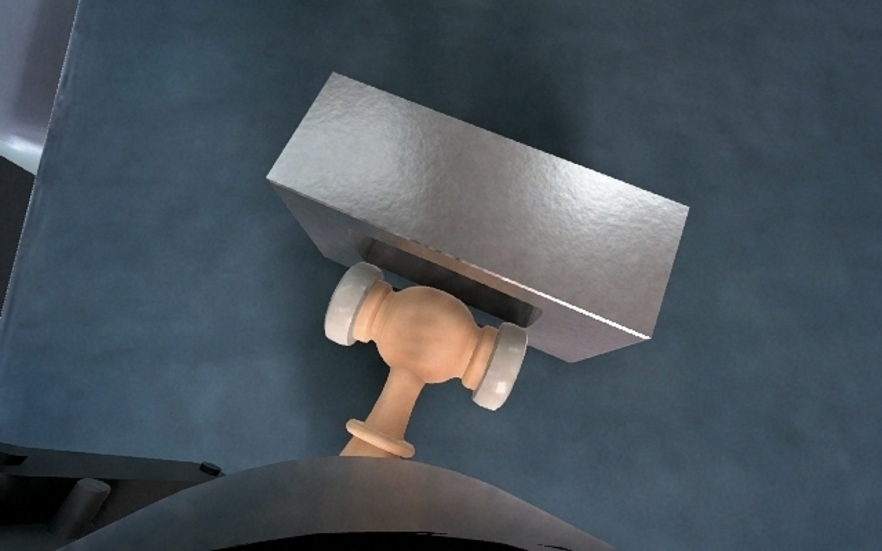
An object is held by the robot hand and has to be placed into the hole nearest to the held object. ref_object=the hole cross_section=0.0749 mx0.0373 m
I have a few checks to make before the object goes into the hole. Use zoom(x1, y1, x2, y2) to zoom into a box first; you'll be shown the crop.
zoom(270, 140, 640, 510)
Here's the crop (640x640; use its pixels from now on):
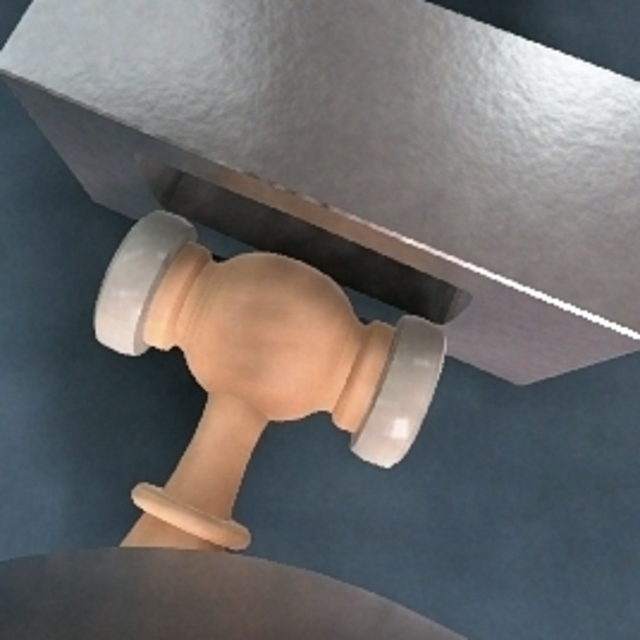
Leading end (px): (300, 264)
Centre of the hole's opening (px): (298, 245)
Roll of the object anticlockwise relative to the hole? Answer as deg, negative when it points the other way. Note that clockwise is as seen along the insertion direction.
-1
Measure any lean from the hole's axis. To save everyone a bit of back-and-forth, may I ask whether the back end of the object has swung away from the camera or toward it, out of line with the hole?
Toward
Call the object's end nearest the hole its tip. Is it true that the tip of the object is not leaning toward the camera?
Yes
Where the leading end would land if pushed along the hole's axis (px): (301, 262)
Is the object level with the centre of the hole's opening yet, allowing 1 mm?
Yes
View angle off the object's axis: 74°
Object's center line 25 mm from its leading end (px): (257, 363)
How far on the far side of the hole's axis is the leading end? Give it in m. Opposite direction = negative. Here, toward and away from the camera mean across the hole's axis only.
0.0131
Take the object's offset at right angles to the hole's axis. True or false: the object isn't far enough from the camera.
False
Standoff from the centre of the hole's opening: 0.0006 m
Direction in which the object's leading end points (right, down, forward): [0.39, -0.87, 0.32]
